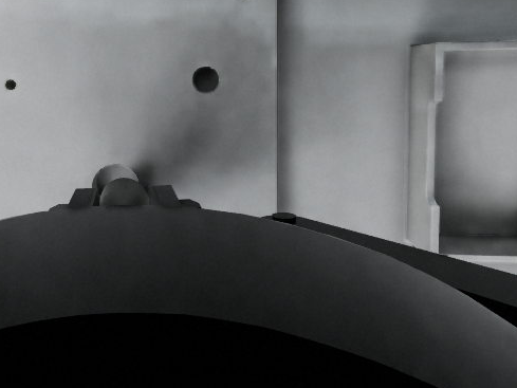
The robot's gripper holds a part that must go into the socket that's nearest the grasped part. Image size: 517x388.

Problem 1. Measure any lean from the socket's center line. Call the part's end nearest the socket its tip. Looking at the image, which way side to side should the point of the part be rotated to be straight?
Right
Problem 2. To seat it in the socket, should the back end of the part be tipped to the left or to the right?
left
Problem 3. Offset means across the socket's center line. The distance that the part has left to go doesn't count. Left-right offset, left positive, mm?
-3.9 mm
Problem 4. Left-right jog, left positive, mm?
3.9 mm
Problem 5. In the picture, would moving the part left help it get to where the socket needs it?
Yes
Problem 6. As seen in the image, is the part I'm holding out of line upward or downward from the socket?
downward
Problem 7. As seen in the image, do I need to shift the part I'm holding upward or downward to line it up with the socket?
upward
